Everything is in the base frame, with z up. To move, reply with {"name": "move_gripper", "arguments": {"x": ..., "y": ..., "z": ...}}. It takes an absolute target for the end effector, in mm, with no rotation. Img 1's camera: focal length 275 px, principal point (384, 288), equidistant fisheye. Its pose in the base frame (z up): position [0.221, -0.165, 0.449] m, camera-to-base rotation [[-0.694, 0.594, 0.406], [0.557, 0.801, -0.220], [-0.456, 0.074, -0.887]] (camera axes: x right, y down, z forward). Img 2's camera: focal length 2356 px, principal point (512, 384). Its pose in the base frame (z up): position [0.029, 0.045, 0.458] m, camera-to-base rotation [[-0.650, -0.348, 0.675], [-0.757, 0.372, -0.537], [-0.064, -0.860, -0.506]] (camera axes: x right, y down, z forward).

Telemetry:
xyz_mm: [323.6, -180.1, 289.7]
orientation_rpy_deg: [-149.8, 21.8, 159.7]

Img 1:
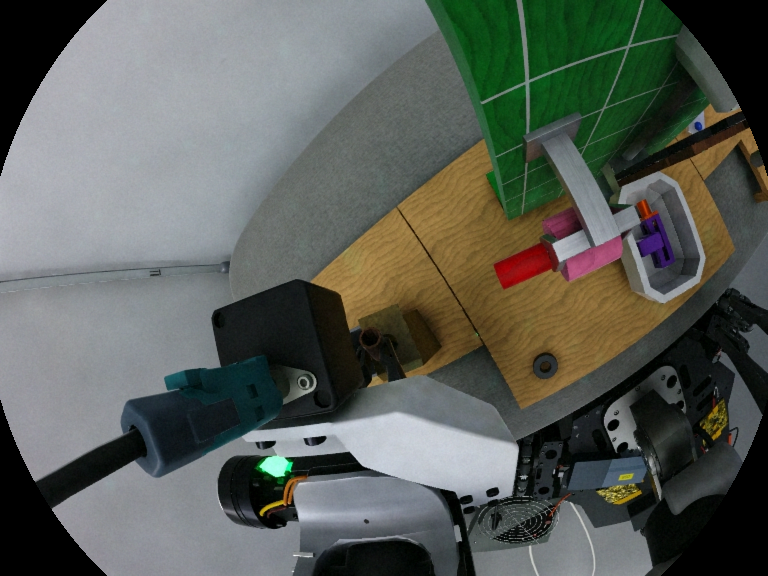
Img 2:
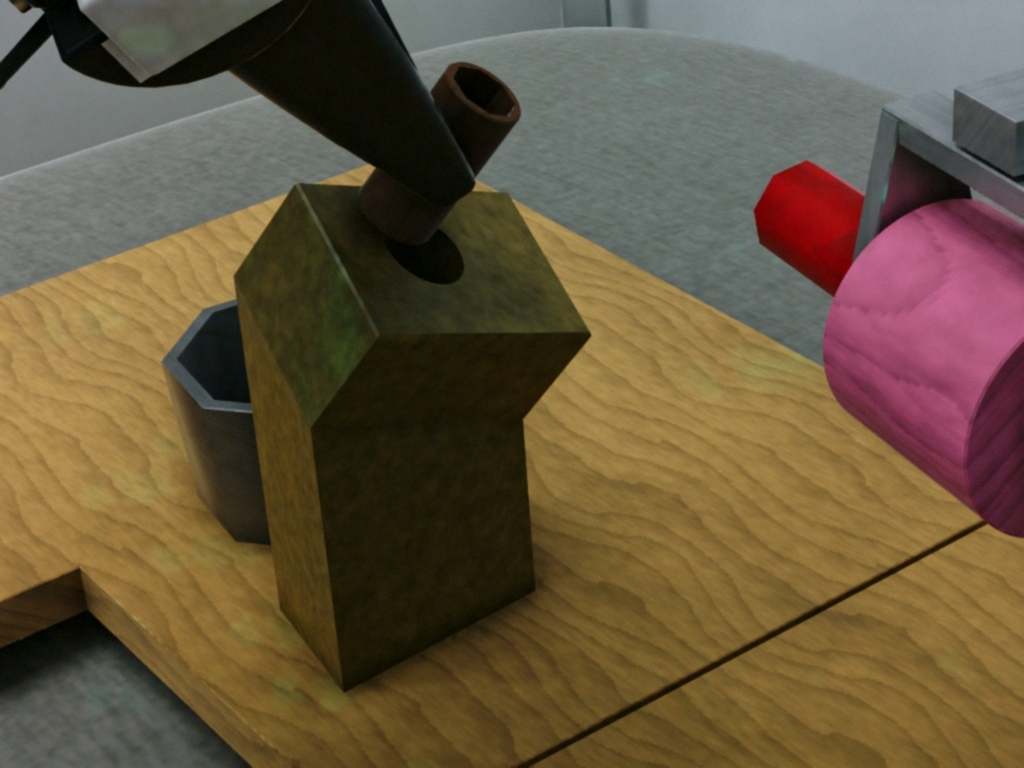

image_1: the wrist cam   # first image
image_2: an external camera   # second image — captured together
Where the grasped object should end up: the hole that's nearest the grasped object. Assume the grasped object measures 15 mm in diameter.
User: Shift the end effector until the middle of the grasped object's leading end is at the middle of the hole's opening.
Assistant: {"name": "move_gripper", "arguments": {"x": 319.5, "y": -182.8, "z": 283.3}}
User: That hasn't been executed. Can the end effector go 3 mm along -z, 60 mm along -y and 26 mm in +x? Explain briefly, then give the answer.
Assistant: Now at [323.6, -180.1, 289.7]
Move by [26.0, -60.0, -3.0]
x: 323.6 + 26.0 = 349.6
y: -180.1 - 60.0 = -240.1
z: 289.7 - 3.0 = 286.7
=> {"name": "move_gripper", "arguments": {"x": 349.6, "y": -240.1, "z": 286.7}}
